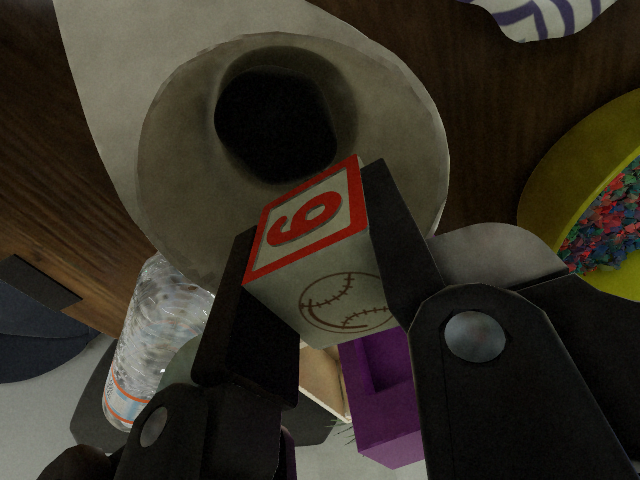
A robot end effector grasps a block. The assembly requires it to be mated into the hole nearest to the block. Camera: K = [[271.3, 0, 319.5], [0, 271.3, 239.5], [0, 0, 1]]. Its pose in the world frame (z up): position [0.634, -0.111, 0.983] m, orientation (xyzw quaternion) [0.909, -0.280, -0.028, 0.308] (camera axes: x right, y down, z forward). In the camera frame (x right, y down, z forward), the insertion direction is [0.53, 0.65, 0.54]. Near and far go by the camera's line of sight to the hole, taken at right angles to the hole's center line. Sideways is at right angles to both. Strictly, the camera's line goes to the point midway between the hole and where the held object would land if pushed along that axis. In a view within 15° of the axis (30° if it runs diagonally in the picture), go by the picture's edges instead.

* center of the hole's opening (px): [395, 332]
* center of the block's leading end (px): [361, 288]
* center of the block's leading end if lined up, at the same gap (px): [347, 272]
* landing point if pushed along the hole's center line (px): [410, 350]
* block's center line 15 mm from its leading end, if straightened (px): [334, 254]
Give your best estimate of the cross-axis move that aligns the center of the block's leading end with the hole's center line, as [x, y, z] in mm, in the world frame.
[-2.7, 0.0, -8.5]
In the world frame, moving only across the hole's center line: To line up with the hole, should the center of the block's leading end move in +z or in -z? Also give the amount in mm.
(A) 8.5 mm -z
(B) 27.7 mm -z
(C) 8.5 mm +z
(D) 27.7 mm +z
A
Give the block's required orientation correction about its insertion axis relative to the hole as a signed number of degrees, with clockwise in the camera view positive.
-10°
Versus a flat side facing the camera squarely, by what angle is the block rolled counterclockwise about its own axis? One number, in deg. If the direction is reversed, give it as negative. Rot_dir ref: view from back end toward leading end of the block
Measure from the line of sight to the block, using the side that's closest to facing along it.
-25
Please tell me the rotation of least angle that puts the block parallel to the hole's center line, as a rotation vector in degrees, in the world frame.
[0, 0, -1]
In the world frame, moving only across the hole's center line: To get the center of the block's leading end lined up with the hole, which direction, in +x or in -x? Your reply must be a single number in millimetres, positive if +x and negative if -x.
-2.7
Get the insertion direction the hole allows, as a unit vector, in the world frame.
[0.00, -1.00, 0.00]
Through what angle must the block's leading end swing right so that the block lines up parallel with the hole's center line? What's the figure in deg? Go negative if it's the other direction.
-1
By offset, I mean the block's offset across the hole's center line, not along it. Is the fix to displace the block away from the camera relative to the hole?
Yes
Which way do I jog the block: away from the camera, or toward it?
away
